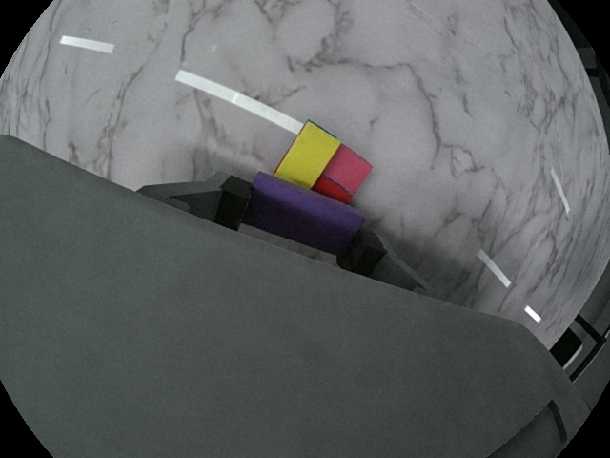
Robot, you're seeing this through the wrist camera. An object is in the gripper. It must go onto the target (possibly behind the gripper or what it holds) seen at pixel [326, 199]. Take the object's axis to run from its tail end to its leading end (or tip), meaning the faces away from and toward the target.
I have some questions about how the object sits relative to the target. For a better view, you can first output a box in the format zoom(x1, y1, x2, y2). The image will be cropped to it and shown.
zoom(220, 100, 420, 300)
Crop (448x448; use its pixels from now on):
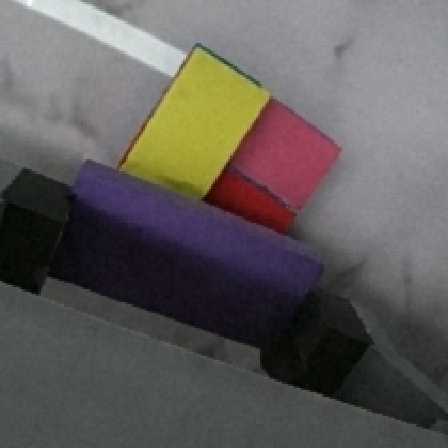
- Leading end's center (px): (184, 251)
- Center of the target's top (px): (237, 223)
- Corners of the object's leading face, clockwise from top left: (85, 156), (316, 248), (267, 332), (50, 256)
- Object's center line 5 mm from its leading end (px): (185, 265)
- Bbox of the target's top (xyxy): [175, 163, 298, 279]
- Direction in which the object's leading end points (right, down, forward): [-0.04, -0.50, 0.86]
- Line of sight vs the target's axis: 17°
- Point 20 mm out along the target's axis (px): (249, 247)
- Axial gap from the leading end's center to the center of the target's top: 36 mm
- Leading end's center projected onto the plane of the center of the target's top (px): (179, 205)

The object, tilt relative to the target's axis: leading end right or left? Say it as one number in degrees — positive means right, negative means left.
0

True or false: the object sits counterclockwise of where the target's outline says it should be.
True.

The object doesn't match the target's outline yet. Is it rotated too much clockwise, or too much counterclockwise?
It's rotated too much counterclockwise.

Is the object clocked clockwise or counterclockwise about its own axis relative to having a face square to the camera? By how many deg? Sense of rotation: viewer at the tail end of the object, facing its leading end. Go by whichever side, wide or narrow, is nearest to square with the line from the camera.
Clockwise, 27°

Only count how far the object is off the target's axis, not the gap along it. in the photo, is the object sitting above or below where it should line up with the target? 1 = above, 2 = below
1

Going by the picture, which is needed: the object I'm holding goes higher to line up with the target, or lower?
lower
